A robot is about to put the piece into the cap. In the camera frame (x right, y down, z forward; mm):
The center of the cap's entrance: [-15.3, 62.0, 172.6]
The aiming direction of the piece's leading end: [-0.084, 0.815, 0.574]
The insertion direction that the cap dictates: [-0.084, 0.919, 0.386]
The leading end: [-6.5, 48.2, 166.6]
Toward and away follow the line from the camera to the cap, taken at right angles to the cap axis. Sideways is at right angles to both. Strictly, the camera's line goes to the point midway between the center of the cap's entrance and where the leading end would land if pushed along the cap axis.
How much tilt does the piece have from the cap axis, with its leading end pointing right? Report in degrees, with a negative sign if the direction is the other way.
0

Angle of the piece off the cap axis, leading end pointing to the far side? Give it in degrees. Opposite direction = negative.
12

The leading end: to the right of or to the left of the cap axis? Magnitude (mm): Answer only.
7.5 mm right
